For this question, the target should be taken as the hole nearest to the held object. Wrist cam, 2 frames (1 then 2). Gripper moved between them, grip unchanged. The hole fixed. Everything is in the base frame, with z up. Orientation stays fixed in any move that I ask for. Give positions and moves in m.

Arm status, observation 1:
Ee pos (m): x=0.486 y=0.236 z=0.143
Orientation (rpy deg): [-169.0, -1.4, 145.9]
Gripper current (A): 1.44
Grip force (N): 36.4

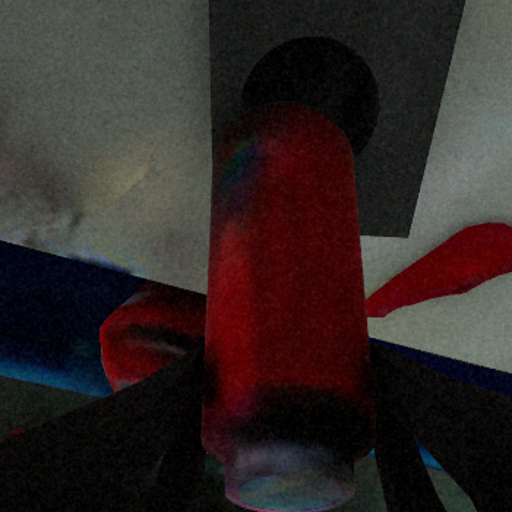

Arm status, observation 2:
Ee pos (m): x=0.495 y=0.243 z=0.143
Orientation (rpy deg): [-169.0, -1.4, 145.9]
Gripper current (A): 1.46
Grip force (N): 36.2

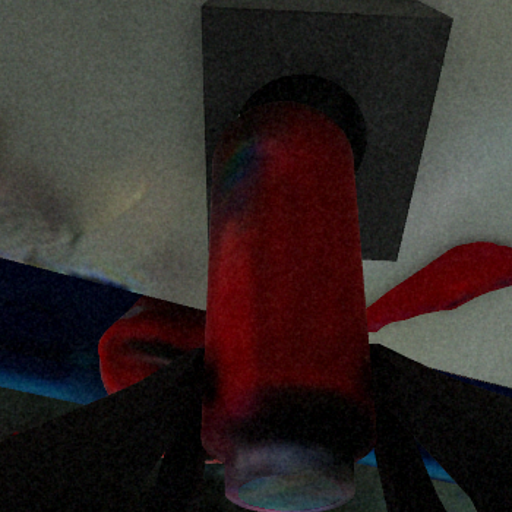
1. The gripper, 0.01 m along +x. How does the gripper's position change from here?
x=0.010 y=0.000 z=0.000
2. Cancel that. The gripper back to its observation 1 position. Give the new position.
x=0.486 y=0.236 z=0.143
